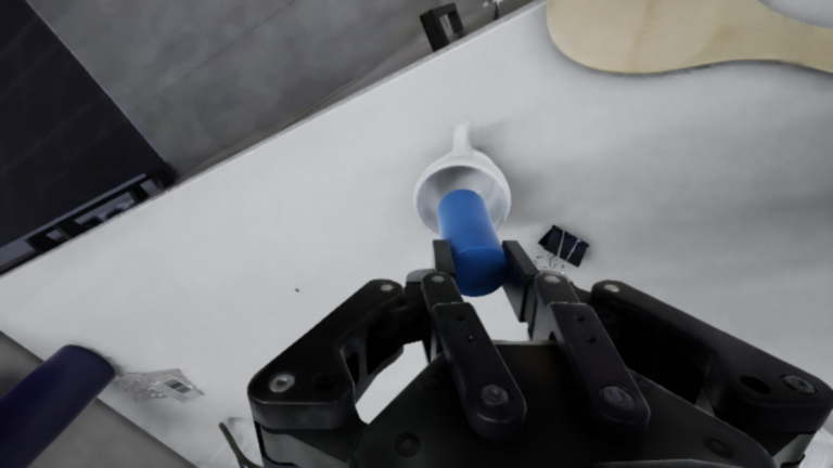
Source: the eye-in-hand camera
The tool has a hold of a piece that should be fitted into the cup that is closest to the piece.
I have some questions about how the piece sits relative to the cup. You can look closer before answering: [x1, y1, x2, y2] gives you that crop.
[390, 140, 580, 330]
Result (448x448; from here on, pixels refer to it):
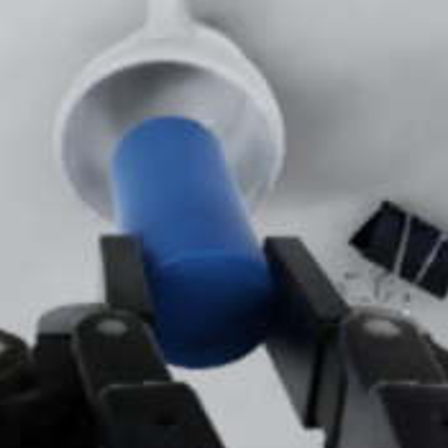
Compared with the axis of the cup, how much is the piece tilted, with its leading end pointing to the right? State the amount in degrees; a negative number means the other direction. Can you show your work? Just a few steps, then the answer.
Leading end at [167, 167]
50 mm back along its center line: [196, 281]
If it were straight, that would be at [147, 289]
The difference has a component of 47.2 px to the right
At about 4.91 px/mm, that's 47.2 / 4.91 = 9.6 mm
Its tail end leans asin(9.6 / 50) = 11° that way, so its leading end points to the left
Final answer: -11
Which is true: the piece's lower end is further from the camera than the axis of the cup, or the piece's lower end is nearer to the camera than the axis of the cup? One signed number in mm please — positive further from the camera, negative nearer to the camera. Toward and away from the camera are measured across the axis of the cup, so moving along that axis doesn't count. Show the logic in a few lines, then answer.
Leading end at [167, 167], cup at [164, 157]
Gap along the axis ≈ 15.0 mm
Pushed straight in, it lands at [171, 139]
Its miss has a component of 19.3 px nearer to the camera
Scale that way ≈ 3.2 px/mm
Offset = 19.3 / 3.2 = 6.0 mm
Final answer: -6.0
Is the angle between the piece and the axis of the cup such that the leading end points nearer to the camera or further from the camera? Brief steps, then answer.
Leading end at [167, 167]
50 mm back along its center line: [196, 281]
If it were straight, that would be at [147, 289]
The difference has a component of 13.5 px nearer to the camera
At about 3.77 px/mm, that's 13.5 / 3.77 = 3.6 mm
Its tail end leans asin(3.6 / 50) = 4° that way, so its leading end points further from the camera
Final answer: Further
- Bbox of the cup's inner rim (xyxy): [64, 63, 270, 240]
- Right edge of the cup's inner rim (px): [268, 173]
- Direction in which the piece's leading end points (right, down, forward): [-0.01, -0.52, 0.85]
